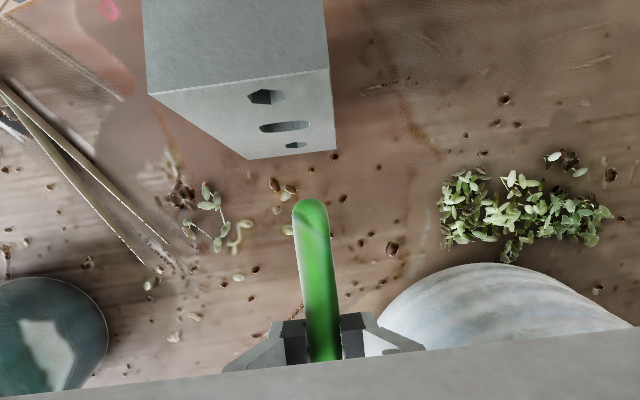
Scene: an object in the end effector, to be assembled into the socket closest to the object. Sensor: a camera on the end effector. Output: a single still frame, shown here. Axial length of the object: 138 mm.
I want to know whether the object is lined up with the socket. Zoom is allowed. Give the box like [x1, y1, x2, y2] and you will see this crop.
[140, 100, 440, 400]
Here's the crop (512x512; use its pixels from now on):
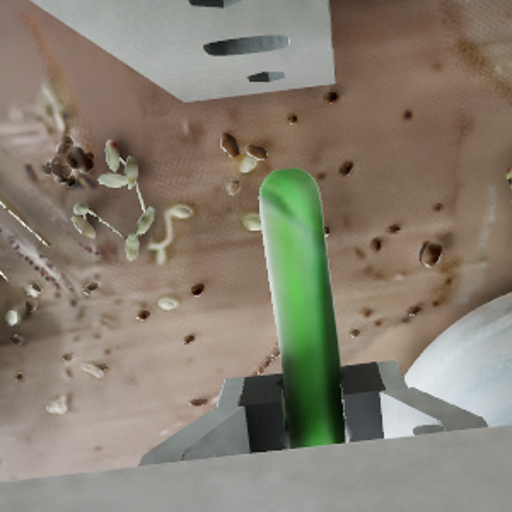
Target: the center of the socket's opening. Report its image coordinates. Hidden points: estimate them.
(247, 45)
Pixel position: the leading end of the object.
(286, 169)
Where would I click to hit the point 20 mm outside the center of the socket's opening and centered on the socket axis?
(255, 126)
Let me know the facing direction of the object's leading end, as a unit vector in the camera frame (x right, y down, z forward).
[-0.11, -0.99, 0.09]
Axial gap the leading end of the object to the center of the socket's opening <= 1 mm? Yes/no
No
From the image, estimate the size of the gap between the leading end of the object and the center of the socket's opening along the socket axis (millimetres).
31 mm
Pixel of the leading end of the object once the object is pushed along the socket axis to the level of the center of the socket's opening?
(273, 49)
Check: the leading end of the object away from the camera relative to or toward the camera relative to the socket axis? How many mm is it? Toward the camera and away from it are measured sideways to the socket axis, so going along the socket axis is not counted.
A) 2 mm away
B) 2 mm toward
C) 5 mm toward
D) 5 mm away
D
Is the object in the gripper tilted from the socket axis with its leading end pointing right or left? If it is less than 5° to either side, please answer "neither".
neither
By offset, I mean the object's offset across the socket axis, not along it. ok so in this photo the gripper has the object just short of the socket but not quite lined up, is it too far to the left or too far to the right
too far to the right
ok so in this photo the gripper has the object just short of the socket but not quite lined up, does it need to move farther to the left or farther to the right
farther to the left
